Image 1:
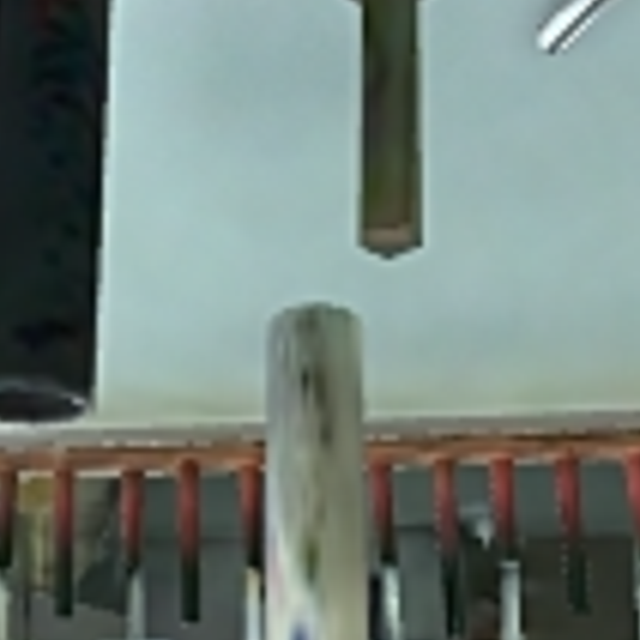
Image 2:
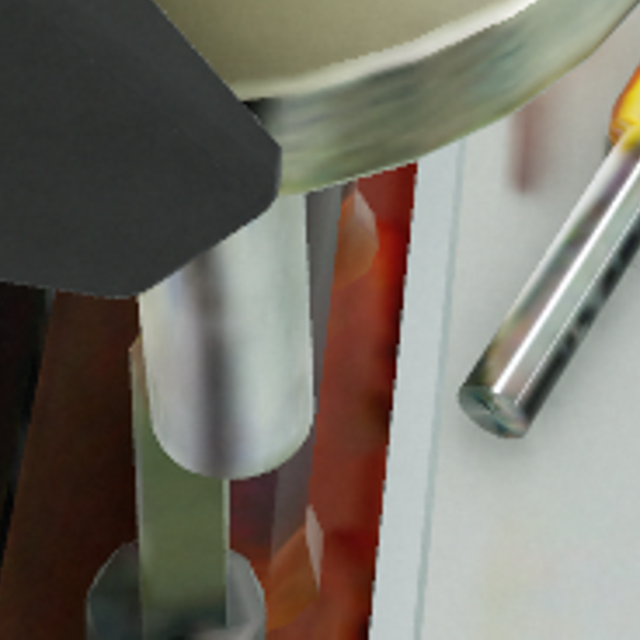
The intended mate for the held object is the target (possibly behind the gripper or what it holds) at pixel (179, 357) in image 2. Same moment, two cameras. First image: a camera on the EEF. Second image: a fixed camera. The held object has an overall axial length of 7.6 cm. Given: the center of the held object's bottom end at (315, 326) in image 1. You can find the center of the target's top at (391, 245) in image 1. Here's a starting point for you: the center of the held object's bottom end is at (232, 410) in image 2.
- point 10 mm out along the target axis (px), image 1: (393, 320)
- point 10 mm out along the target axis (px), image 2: (183, 284)
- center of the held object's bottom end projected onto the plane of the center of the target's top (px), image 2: (227, 469)
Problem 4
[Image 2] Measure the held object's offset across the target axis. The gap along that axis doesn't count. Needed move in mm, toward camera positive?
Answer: -10.2 mm
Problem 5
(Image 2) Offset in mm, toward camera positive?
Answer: 10.2 mm
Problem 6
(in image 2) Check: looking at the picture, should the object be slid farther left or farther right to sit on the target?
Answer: Farther left
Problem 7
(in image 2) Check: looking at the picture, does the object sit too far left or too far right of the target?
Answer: Too far right
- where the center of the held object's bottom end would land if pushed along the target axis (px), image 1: (314, 267)
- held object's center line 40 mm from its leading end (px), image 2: (206, 73)
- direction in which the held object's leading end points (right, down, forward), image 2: [0.01, 0.67, 0.74]
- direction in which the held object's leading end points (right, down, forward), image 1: [0.01, -0.96, 0.27]
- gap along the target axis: 8.3 mm
